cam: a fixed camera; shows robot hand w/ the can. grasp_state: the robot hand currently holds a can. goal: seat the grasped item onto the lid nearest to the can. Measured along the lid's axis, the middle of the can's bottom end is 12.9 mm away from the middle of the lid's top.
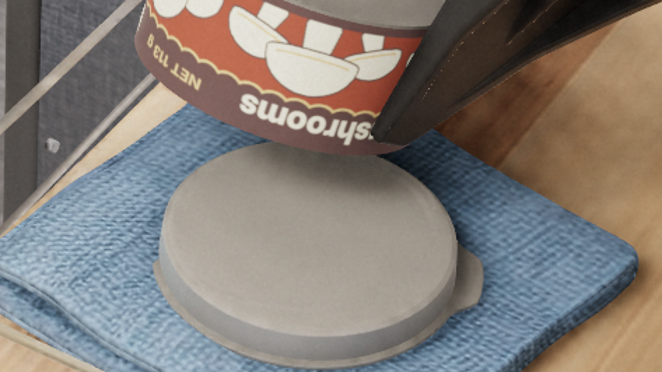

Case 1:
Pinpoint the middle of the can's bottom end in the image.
[278, 79]

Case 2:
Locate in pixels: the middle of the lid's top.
[310, 231]

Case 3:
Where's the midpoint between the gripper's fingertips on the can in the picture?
[271, 64]

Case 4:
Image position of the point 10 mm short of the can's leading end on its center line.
[292, 39]

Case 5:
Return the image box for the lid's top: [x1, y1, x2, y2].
[162, 137, 458, 333]

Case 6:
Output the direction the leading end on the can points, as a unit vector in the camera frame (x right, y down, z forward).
[-0.31, 0.86, 0.41]

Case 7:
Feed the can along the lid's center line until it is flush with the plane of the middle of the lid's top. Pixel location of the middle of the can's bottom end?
[273, 126]

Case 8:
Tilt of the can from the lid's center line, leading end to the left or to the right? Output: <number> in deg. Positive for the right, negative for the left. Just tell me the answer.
-12

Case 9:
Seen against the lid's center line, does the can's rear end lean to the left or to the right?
right

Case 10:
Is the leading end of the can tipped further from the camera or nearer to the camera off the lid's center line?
nearer

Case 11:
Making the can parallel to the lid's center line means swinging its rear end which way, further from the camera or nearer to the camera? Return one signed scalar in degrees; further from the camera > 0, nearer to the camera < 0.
-15

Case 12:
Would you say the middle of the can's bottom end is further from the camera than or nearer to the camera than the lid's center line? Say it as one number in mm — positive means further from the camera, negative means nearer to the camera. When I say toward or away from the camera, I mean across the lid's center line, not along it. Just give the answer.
+33.9

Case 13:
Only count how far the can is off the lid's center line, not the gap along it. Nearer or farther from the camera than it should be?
farther
